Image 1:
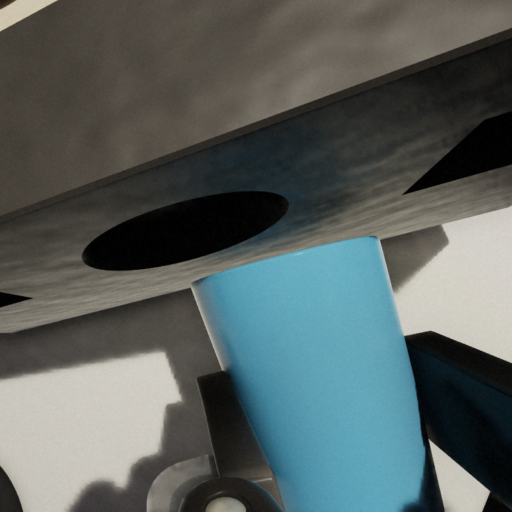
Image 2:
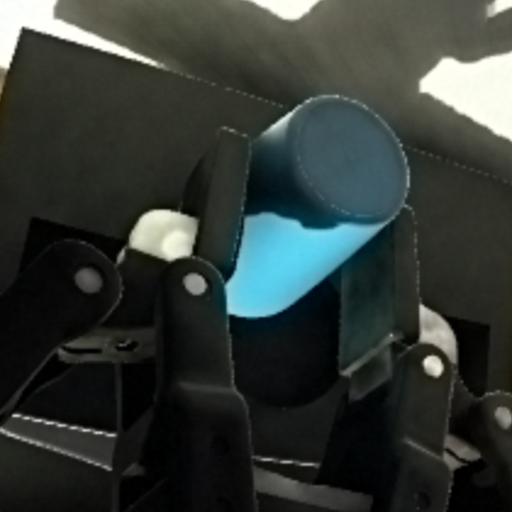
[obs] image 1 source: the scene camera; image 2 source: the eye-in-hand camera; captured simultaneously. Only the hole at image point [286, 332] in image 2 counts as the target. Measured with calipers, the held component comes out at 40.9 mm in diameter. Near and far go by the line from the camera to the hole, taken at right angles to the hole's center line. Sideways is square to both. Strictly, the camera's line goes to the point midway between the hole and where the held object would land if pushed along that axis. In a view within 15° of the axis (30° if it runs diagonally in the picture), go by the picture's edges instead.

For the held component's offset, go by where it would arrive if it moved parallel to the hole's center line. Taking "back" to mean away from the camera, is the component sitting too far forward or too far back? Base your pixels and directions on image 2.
too far forward

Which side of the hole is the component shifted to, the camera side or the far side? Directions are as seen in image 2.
The camera side, 4.3 mm.

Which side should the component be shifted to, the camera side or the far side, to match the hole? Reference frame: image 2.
The far side, 4.3 mm.

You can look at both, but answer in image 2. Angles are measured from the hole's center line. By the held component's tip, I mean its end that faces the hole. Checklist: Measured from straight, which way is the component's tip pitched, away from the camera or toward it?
The tip is pitched 3.5° toward the camera.

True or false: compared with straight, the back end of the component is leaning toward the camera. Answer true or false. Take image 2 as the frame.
false

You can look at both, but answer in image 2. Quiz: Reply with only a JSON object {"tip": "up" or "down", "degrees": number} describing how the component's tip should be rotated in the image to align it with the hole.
{"tip": "up", "degrees": 4.7}

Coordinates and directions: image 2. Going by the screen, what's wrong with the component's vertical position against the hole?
It's high

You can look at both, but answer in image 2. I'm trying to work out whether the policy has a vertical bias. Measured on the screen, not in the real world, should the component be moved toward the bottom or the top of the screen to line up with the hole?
Bottom
